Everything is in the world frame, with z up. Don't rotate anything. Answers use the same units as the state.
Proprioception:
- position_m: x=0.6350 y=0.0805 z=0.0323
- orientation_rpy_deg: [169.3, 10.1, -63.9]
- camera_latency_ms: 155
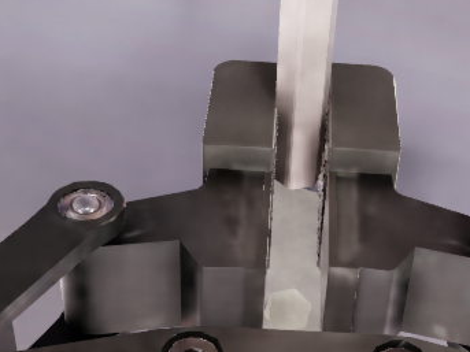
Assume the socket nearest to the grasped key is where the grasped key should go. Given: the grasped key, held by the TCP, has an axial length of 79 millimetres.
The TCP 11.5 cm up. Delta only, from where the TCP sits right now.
x=0.0000 y=0.0000 z=0.1150
